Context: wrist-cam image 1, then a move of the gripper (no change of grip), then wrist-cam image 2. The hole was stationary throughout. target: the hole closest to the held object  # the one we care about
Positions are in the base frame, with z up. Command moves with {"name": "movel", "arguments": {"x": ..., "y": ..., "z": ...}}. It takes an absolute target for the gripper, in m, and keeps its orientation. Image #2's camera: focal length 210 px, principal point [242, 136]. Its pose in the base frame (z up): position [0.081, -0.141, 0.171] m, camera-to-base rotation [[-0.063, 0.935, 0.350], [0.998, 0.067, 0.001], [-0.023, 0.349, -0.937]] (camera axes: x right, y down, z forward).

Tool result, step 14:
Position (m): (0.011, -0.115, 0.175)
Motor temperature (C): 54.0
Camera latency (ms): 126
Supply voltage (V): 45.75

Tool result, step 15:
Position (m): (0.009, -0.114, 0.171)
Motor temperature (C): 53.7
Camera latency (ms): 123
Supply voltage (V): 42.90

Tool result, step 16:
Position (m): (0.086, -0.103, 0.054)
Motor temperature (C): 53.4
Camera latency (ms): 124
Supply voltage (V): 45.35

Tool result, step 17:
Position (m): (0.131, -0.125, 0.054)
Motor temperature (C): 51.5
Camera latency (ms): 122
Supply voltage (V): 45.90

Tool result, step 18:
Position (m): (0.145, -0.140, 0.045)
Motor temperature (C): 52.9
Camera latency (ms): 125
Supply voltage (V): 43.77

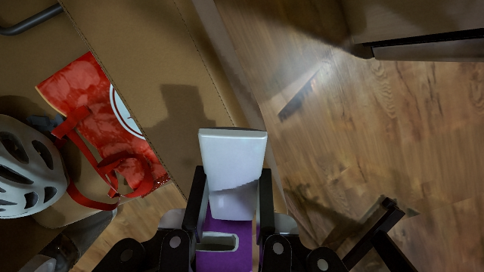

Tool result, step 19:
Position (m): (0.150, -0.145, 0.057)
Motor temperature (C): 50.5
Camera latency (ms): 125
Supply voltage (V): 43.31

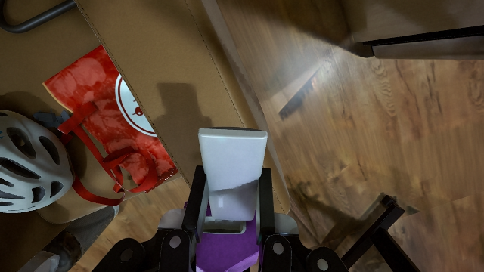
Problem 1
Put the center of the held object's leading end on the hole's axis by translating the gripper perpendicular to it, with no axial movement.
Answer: {"name": "movel", "arguments": {"x": 0.152, "y": -0.155, "z": 0.062}}
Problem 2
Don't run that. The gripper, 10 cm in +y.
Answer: {"name": "movel", "arguments": {"x": 0.150, "y": -0.045, "z": 0.057}}
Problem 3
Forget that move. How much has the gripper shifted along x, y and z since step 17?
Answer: (0.019, -0.020, 0.003)
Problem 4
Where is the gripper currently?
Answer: (0.150, -0.145, 0.057)
